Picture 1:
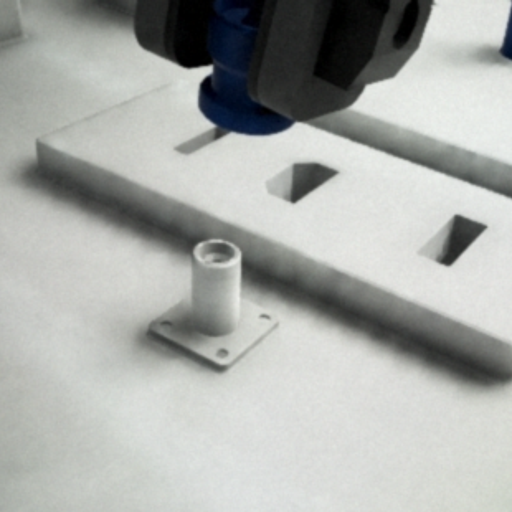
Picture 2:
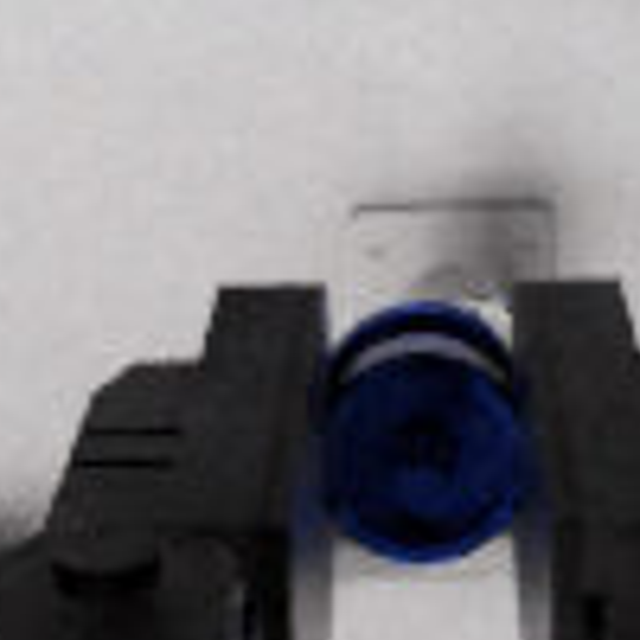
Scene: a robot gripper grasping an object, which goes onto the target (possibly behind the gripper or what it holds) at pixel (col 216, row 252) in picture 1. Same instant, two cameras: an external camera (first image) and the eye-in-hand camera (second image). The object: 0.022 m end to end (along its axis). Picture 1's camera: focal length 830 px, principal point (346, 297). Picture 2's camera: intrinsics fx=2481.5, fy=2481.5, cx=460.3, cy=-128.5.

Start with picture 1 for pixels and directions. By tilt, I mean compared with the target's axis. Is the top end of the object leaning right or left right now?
Right
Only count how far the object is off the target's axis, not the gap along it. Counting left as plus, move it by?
4.2 mm
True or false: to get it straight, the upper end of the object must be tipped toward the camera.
False
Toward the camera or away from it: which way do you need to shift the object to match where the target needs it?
Away
